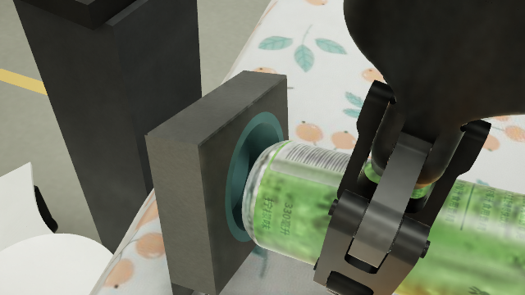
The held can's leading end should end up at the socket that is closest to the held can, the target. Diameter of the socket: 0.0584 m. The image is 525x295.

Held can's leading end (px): (265, 189)
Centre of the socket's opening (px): (258, 176)
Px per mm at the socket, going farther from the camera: 0.8
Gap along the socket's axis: 4.6 mm
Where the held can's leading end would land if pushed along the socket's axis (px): (257, 188)
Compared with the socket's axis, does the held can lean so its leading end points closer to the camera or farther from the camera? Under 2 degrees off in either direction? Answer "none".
none
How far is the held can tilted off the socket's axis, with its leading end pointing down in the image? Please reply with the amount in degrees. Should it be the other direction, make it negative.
-3
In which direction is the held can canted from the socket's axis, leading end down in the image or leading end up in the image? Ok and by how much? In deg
Up, 3 degrees
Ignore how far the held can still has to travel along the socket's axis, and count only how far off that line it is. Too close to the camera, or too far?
Too far.
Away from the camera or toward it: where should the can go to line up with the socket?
Toward it
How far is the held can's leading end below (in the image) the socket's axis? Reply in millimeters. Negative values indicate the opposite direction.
5.9
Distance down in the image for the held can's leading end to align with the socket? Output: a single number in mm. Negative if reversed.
-5.9
